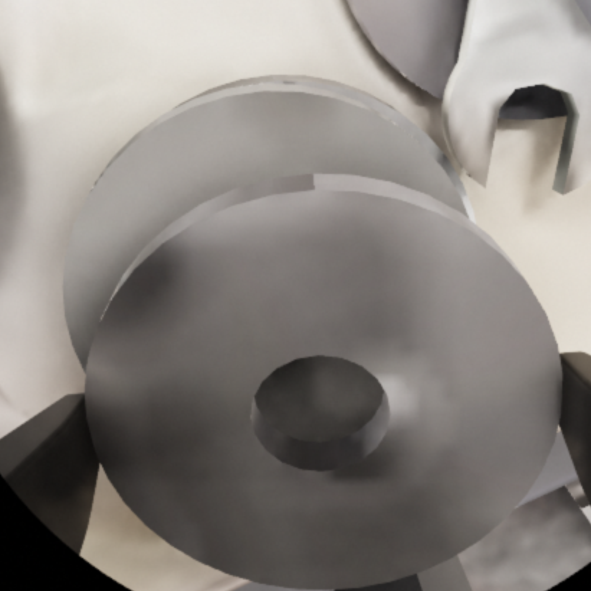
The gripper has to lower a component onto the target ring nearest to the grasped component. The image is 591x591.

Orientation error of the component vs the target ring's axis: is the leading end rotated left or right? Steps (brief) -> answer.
Leading end at (318, 388)
10 mm back along its center line: (320, 424)
If it were straight, that would be at (327, 422)
The difference has a component of 6.3 px left
At about 6.52 px/mm, that's 6.3 / 6.52 = 1.0 mm
Its tail end leans asin(1.0 / 10) = 6° that way, so its leading end points right
=> right

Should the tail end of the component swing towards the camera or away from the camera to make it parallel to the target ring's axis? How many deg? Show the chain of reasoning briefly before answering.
Leading end at (318, 388)
10 mm back along its center line: (320, 424)
If it were straight, that would be at (327, 422)
The difference has a component of 0.9 px away from the camera
At about 5.47 px/mm, that's 0.9 / 5.47 = 0.2 mm
Its tail end leans asin(0.2 / 10) = 1° that way, so its leading end points towards the camera
=> towards, 1°

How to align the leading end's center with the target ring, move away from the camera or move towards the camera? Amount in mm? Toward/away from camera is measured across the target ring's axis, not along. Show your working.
Leading end at (318, 388), target ring at (273, 301)
Gap along the axis ≈ 14.4 mm
Pushed straight on, it lands at (307, 347)
Its miss has a component of 51.8 px away from the camera
Scale that way ≈ 4.93 px/mm
Offset = 51.8 / 4.93 = 10.5 mm
=> towards, 10.5 mm
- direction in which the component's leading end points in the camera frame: [0.04, -0.41, 0.91]
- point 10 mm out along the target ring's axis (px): (278, 326)
